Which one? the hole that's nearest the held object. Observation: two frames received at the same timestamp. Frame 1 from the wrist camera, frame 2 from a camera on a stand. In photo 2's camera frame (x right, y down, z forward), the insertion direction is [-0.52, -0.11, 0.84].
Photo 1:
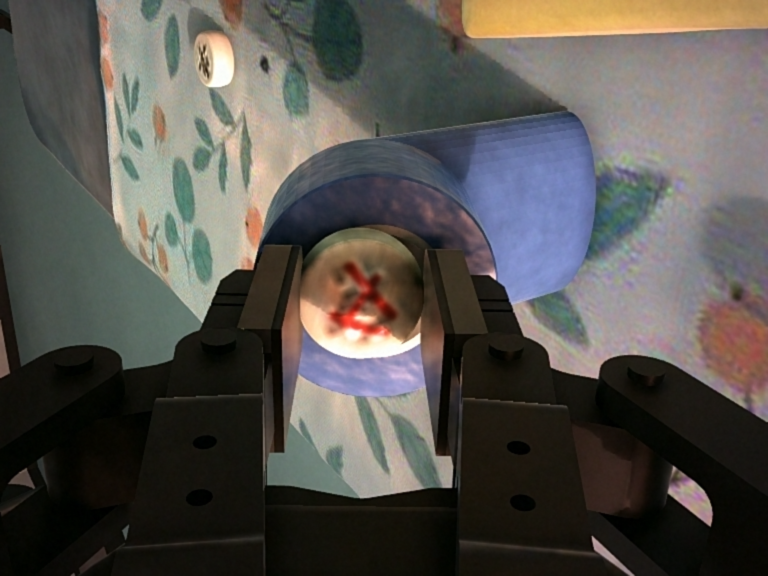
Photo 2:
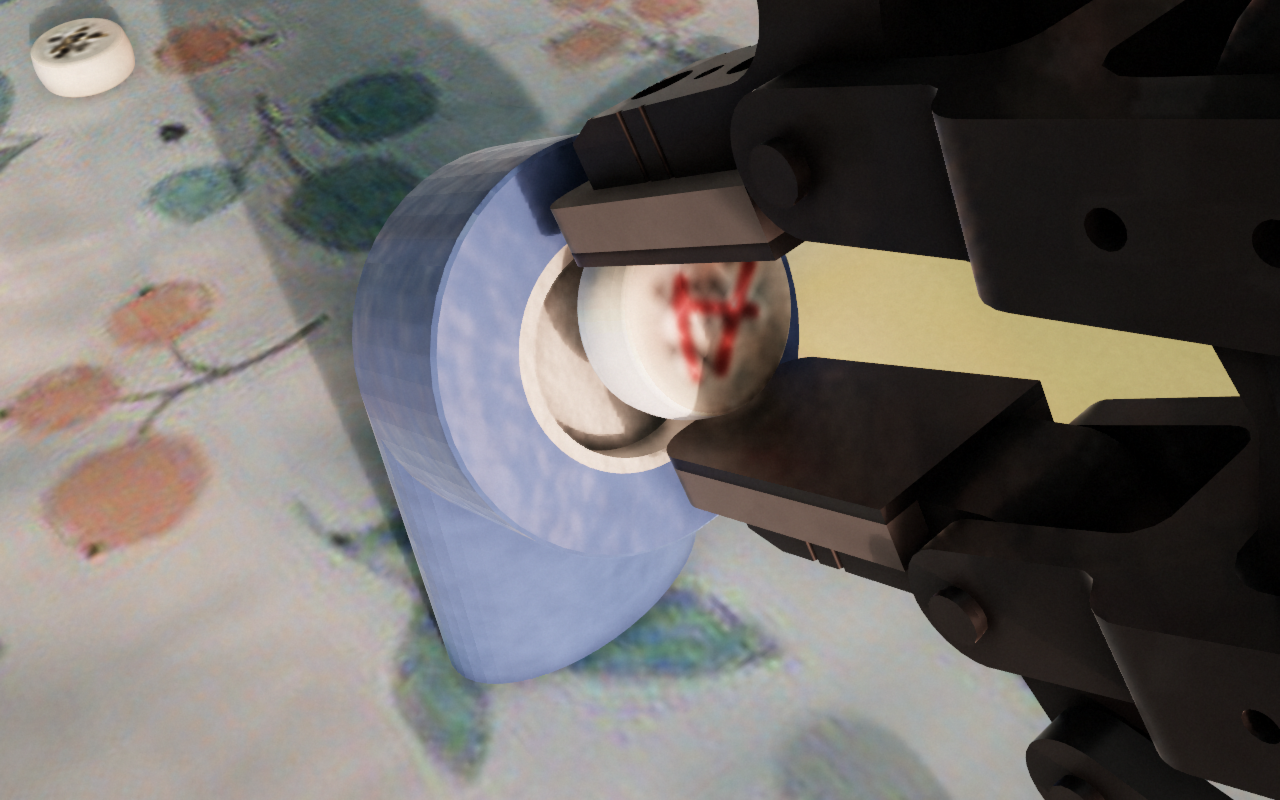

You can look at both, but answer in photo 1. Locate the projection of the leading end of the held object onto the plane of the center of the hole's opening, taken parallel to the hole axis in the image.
[359, 278]
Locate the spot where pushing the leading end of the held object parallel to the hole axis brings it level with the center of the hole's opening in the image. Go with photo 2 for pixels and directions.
[644, 308]
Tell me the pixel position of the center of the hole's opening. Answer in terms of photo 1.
[375, 293]
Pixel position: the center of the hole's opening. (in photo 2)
[634, 347]
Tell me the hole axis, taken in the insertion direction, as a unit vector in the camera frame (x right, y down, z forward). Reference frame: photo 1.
[-0.05, -0.42, 0.91]
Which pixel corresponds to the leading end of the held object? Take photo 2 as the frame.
[659, 309]
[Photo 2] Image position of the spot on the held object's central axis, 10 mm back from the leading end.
[715, 307]
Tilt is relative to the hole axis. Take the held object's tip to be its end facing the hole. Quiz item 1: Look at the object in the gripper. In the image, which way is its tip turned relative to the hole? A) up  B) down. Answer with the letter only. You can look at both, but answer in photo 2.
B
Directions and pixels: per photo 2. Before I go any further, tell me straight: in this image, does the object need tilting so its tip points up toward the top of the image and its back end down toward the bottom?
Yes
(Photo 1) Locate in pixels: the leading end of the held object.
[359, 284]
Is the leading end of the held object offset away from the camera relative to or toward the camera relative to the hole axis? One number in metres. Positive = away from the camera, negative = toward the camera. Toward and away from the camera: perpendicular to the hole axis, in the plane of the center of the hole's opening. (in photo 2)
+0.001
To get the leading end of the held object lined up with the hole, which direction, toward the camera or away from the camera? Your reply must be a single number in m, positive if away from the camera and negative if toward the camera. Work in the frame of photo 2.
-0.001
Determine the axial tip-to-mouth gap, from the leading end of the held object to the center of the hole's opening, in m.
0.003 m
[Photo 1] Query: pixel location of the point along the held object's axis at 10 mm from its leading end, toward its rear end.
[360, 301]
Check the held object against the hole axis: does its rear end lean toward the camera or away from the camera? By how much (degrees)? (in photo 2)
away, 4.8 degrees
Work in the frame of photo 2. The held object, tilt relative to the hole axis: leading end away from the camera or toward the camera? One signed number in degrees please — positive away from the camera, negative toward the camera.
-4.8
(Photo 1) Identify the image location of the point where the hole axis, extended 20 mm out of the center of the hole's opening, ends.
[379, 340]
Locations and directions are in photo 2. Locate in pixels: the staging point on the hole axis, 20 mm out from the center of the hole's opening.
[734, 361]
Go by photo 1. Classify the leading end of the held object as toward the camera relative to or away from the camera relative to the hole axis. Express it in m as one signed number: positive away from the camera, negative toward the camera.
-0.004
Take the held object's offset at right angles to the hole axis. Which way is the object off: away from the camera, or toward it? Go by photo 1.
toward
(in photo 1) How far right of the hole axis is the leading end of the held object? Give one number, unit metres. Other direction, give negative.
-0.003
